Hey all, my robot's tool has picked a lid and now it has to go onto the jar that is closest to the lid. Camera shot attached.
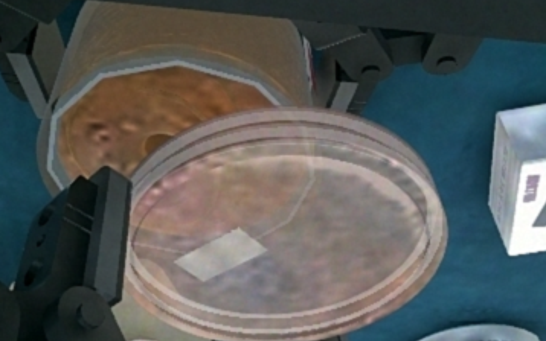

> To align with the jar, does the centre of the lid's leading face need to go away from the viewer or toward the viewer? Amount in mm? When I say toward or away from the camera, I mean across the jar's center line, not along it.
Toward, 0.2 mm
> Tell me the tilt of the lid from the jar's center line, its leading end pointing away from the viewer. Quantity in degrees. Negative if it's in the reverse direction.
0.7
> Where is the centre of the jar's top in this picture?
(183, 174)
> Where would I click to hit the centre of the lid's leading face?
(277, 231)
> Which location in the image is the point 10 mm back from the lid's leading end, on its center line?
(280, 260)
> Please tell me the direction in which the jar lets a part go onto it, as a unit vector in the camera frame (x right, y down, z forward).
[-0.01, -0.74, 0.68]
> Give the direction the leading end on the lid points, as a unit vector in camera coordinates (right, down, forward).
[-0.05, -0.73, 0.68]
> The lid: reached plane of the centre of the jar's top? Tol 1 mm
No
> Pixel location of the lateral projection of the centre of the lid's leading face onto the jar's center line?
(177, 227)
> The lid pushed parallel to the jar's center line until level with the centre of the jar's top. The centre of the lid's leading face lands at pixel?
(275, 178)
